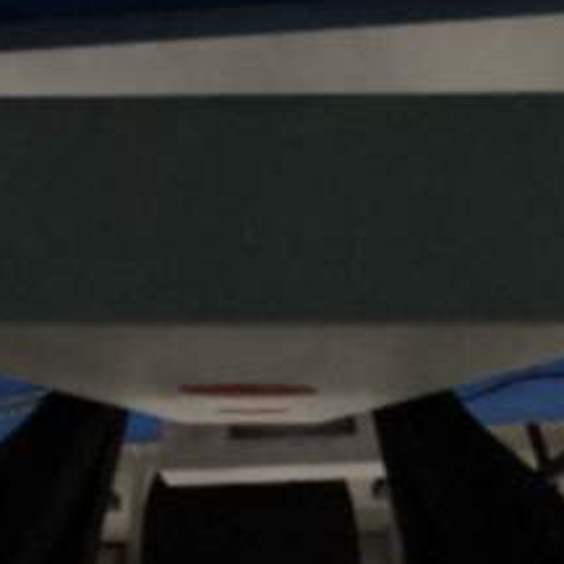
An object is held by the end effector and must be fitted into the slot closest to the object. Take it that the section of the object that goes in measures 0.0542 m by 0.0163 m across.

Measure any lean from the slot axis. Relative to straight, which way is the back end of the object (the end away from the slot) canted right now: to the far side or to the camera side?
Camera side
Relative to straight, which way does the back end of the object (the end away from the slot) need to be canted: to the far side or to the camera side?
Far side
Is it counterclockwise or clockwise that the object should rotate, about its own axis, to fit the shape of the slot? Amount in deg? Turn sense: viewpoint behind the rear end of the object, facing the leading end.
counterclockwise, 2°
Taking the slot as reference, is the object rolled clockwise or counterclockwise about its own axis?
clockwise
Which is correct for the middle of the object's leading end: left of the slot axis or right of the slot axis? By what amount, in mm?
left, 17.2 mm
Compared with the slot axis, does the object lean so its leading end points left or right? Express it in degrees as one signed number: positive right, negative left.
-2
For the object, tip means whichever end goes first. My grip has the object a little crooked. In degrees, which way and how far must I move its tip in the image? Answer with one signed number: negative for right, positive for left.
-2°
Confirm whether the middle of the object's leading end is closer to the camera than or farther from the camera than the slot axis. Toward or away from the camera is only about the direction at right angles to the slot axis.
closer
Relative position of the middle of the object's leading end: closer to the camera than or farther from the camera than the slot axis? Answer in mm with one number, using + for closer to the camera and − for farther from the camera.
4.6
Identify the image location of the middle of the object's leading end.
(251, 403)
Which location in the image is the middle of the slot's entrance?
(290, 414)
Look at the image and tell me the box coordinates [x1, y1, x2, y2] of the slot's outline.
[226, 390, 357, 439]
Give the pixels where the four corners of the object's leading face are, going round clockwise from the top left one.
(187, 383), (315, 383), (316, 423), (185, 423)
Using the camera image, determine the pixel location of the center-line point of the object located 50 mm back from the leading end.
(250, 394)
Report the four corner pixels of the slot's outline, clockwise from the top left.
(226, 395), (350, 390), (357, 434), (227, 439)
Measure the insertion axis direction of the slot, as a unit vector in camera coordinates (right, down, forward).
[0.04, 0.57, 0.82]
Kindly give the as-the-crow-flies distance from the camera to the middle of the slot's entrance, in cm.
28.0 cm
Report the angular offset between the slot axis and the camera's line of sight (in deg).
18°
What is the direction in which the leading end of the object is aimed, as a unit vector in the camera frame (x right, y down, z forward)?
[0.02, 0.33, 0.94]
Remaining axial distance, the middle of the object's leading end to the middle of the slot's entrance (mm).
Hard to tell at this size: roughly 14 to 42 mm. A closer look would settle it.
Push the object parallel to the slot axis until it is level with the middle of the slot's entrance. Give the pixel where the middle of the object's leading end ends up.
(252, 422)
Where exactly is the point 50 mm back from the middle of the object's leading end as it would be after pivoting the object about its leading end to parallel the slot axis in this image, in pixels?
(248, 355)
